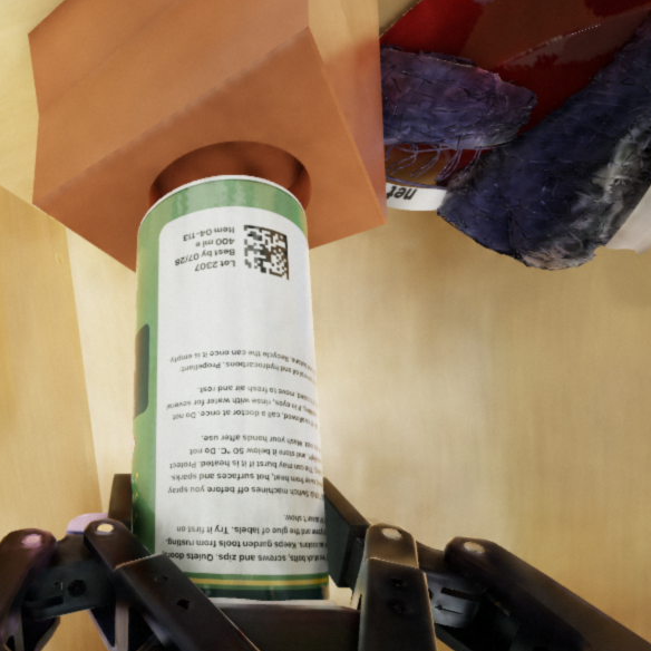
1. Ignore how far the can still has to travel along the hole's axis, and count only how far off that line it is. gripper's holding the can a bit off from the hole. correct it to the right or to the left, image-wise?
to the right
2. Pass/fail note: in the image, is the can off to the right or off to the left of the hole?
Off to the left
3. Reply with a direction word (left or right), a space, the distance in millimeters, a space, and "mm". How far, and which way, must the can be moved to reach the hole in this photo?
right 3 mm
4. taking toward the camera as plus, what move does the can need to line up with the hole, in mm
-11 mm
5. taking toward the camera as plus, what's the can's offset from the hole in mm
+11 mm
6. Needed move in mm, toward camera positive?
-11 mm
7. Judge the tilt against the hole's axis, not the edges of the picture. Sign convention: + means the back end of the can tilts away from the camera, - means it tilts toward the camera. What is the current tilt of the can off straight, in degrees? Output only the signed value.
-3.2
